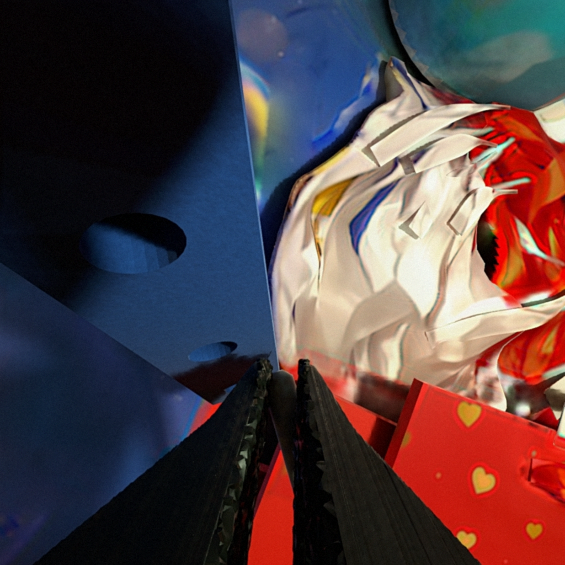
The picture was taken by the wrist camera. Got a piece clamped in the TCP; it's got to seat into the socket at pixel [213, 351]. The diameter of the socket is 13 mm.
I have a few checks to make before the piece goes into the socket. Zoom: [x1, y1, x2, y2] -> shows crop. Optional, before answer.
[130, 240, 380, 490]
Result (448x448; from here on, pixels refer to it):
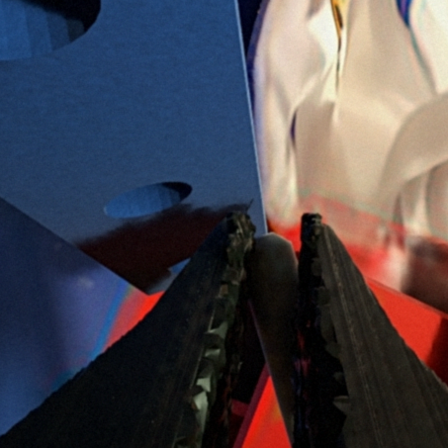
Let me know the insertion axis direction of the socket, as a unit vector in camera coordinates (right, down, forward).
[-0.30, -0.85, 0.44]
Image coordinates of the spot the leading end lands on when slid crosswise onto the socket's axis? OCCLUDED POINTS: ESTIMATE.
(158, 242)
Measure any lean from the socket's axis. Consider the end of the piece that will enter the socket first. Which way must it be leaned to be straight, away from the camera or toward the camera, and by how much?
Away from the camera, 17.4°
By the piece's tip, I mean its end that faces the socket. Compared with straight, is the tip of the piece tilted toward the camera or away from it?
The tip is tilted 17.4° toward the camera.
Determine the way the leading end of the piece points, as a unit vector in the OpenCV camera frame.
[-0.29, -0.94, 0.15]
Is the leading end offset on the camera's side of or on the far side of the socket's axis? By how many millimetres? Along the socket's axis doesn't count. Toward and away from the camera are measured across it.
far side, 16.0 mm
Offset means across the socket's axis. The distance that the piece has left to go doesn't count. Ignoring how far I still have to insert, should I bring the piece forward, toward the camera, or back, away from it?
I should bring it forward.
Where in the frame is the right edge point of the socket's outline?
(192, 187)
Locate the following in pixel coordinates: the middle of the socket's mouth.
(148, 200)
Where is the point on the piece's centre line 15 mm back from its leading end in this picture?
(286, 325)
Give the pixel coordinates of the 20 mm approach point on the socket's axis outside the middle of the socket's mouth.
(180, 340)
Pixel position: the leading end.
(260, 236)
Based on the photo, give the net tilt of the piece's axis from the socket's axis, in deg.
17.4°
